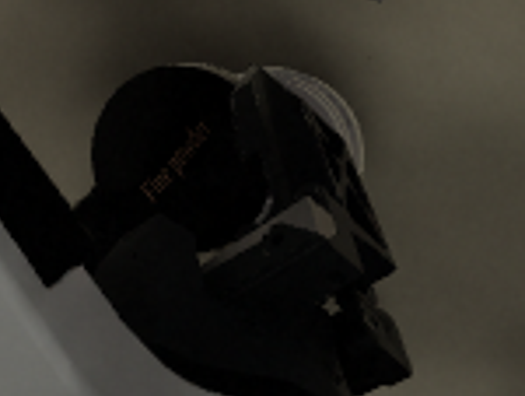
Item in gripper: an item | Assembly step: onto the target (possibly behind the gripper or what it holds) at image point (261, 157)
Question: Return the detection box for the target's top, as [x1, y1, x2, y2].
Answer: [181, 72, 348, 241]

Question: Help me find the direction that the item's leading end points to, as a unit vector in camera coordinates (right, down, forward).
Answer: [0.36, -0.10, 0.93]

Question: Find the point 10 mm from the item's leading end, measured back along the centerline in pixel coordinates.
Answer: (178, 160)

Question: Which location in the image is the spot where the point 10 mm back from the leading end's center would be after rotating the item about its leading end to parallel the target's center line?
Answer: (178, 156)

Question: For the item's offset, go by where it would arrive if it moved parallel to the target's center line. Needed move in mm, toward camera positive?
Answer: 18.6 mm

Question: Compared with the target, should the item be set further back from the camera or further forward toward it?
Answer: Further forward

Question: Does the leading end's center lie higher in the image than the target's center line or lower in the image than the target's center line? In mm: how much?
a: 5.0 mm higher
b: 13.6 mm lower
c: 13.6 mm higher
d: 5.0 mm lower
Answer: a

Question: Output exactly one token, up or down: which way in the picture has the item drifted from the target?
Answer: up

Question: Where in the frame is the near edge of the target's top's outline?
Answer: (347, 139)

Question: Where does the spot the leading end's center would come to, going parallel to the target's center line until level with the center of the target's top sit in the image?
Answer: (196, 152)

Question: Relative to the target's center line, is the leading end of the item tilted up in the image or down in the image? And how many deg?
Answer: 6° up

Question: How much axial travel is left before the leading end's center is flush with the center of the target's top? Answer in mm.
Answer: Hard to tell from nearly end-on: about 0 to 12 mm. A look from the side would help.

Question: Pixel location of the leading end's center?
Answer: (189, 154)

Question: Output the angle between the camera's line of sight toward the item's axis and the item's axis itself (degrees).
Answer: 20

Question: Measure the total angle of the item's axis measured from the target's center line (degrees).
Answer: 6
